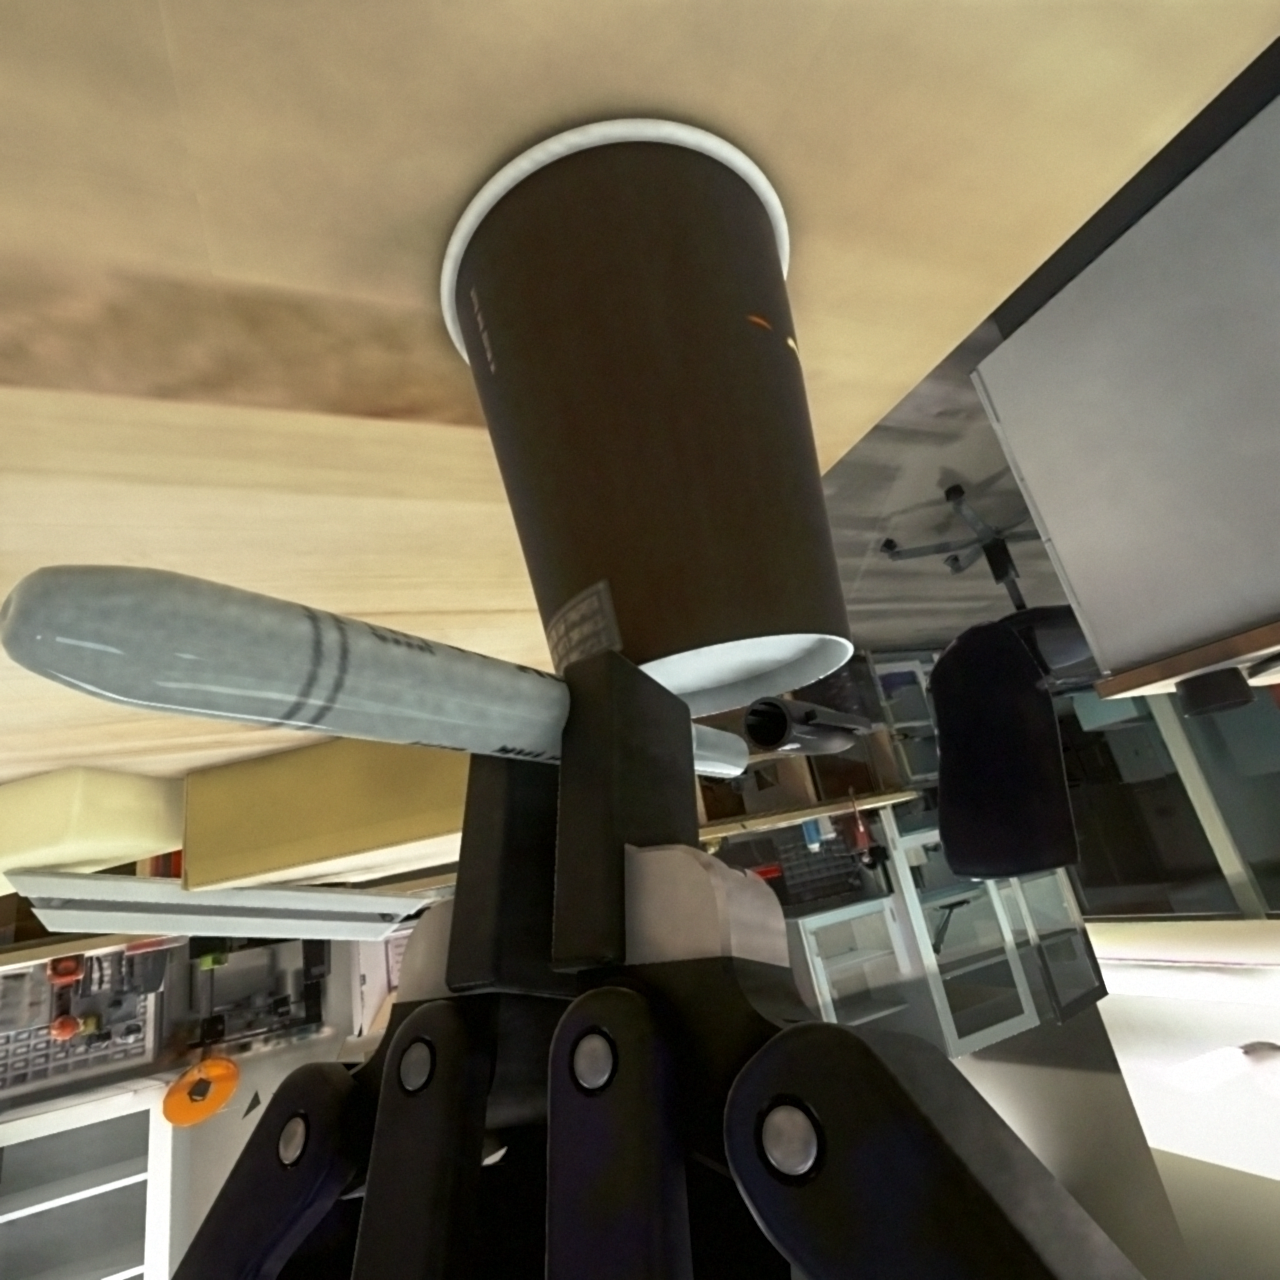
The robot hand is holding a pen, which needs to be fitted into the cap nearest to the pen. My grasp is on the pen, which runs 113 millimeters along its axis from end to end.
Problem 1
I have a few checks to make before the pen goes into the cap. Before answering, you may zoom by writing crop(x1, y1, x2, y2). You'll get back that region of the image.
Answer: crop(630, 630, 850, 850)
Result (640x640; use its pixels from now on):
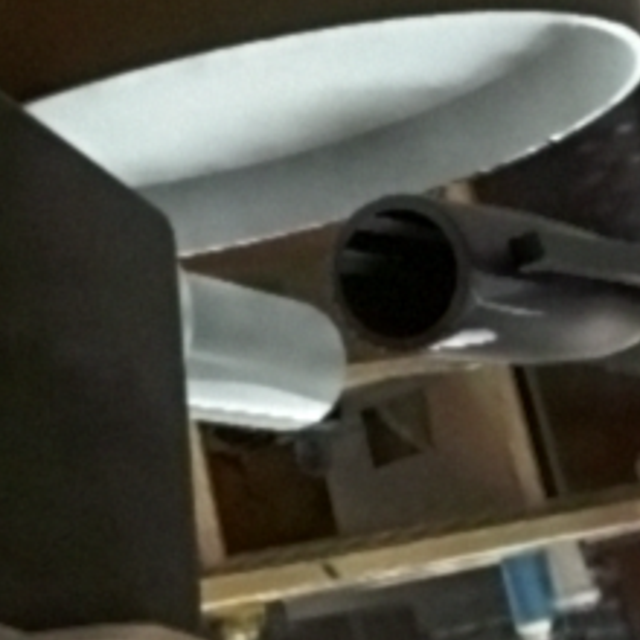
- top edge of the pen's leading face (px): [293, 299]

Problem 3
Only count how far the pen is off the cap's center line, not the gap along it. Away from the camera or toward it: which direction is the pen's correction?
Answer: Away from the camera.

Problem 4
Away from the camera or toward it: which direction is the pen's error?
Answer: Toward the camera.

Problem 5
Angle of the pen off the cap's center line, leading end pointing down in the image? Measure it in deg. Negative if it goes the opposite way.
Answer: 4

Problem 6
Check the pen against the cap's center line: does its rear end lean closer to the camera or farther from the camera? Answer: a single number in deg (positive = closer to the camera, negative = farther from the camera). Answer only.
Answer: 6

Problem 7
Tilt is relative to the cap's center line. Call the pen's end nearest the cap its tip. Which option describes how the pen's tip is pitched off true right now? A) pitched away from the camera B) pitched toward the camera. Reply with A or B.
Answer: A
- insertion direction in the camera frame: [0.61, 0.16, 0.77]
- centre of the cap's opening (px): [397, 273]
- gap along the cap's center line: 21 mm
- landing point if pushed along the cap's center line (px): [422, 371]
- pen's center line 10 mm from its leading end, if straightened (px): [208, 360]
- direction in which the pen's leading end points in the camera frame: [0.52, 0.22, 0.82]
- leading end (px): [286, 364]
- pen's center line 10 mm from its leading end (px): [223, 351]
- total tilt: 7°
